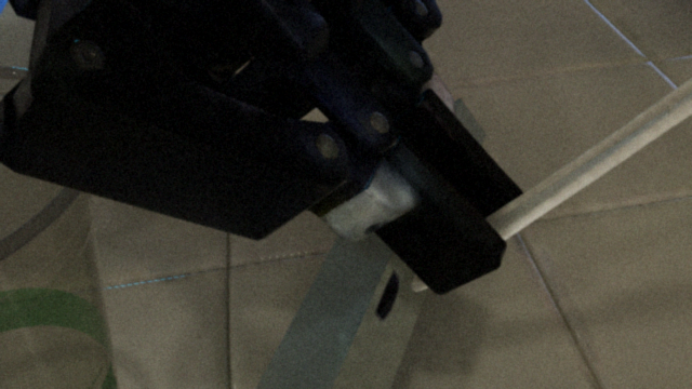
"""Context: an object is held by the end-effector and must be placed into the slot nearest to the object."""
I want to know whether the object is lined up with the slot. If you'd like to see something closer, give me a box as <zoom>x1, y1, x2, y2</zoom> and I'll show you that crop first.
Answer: <zoom>360, 139, 610, 389</zoom>
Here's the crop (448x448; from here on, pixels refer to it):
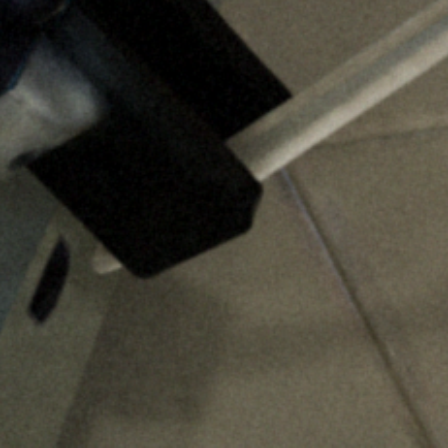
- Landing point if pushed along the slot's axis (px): (80, 266)
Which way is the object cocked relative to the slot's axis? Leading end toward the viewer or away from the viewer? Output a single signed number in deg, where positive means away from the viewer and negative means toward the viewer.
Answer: 8
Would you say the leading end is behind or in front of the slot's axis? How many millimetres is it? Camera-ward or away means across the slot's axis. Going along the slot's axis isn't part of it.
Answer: Behind, 8.0 mm
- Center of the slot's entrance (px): (52, 282)
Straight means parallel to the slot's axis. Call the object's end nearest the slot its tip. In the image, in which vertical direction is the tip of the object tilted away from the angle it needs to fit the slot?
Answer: Down
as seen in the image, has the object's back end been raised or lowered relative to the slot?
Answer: it's been raised.
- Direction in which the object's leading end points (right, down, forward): [-0.55, 0.50, 0.67]
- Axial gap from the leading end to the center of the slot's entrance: 2.7 mm
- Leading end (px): (94, 262)
